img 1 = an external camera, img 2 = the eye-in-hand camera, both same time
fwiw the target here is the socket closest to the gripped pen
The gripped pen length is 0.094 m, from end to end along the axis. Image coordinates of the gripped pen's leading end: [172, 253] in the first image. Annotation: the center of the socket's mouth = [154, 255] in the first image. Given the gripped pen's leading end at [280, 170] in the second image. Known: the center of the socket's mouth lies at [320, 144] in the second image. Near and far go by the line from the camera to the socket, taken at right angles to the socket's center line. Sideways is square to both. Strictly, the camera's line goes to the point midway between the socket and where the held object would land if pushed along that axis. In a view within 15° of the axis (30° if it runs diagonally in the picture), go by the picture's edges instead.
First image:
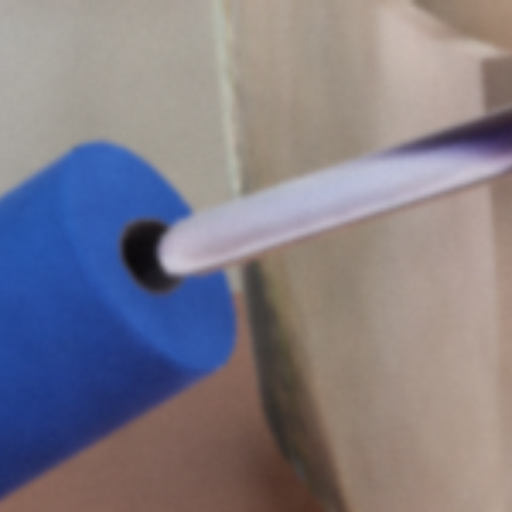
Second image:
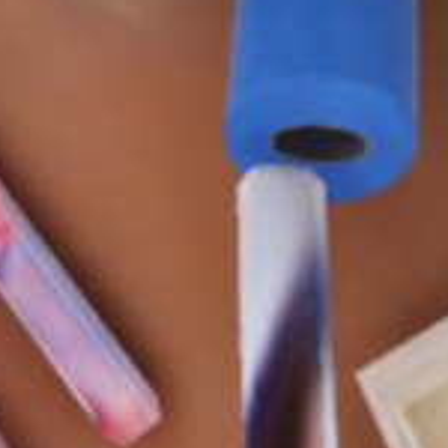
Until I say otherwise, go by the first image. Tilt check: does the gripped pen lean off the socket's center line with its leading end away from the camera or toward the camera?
Toward

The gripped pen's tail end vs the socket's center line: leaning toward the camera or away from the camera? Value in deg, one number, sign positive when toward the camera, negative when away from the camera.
-5

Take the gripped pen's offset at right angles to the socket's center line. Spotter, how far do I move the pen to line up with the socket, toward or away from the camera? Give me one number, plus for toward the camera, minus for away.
-4.0 mm

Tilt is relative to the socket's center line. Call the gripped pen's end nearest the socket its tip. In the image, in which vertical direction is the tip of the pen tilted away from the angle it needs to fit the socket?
Up

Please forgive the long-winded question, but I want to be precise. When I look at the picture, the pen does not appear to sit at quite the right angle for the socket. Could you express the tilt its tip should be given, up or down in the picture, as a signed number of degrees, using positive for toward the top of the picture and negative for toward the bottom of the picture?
-12°
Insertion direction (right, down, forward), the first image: [-0.78, 0.42, 0.46]
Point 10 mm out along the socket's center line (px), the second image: [316, 220]
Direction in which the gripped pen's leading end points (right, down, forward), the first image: [-0.90, 0.27, 0.35]
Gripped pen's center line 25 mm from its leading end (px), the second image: [287, 401]
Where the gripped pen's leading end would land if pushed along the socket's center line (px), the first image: [138, 274]
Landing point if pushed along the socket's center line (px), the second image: [281, 145]
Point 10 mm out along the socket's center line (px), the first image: [253, 192]
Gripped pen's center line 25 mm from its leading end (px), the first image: [474, 147]
